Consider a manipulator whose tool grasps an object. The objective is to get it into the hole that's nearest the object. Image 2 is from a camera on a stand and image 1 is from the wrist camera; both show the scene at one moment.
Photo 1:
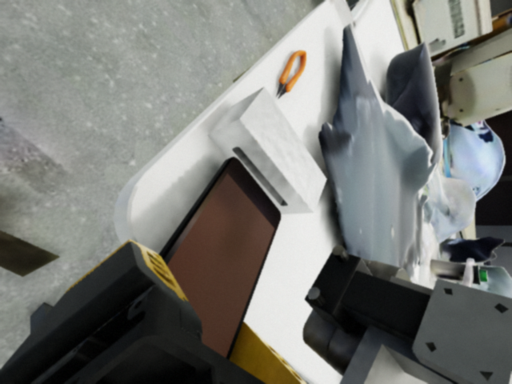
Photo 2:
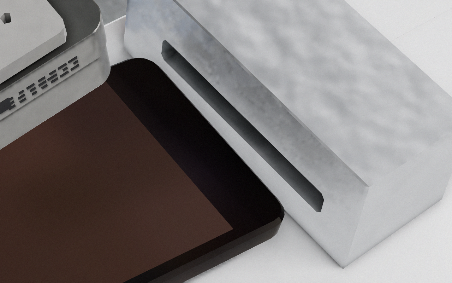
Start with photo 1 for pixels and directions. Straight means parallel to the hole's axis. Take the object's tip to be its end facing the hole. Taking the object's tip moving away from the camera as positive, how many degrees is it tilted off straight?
9°
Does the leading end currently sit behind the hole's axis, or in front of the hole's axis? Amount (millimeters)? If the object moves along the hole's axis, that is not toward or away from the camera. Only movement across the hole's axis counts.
0.2 mm in front
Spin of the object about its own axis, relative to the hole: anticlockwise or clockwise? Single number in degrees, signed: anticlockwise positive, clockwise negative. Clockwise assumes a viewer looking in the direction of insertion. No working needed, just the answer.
0
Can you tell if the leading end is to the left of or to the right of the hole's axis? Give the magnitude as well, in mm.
0.1 mm right
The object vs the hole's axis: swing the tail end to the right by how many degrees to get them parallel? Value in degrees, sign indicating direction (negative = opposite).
-2
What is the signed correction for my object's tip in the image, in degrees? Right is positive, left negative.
2°
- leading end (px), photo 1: (257, 187)
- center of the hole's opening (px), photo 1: (262, 179)
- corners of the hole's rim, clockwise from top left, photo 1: (231, 148), (238, 146), (288, 205), (281, 206)
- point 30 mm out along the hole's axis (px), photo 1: (248, 203)
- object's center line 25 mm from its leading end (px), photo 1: (247, 206)
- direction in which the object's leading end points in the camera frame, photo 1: [0.35, -0.69, 0.64]
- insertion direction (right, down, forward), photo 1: [0.42, -0.75, 0.51]
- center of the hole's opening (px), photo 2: (239, 124)
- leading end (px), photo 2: (216, 137)
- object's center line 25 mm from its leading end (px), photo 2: (156, 164)
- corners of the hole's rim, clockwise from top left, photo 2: (163, 37), (324, 196), (319, 215), (160, 57)
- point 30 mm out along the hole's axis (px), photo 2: (170, 167)
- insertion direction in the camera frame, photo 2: [0.76, -0.47, 0.46]
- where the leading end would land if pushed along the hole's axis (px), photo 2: (239, 123)
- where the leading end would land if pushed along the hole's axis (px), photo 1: (262, 179)
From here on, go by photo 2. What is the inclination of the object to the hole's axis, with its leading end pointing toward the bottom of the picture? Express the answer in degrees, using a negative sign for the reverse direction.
7
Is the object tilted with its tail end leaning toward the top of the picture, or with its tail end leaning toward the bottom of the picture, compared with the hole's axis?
up
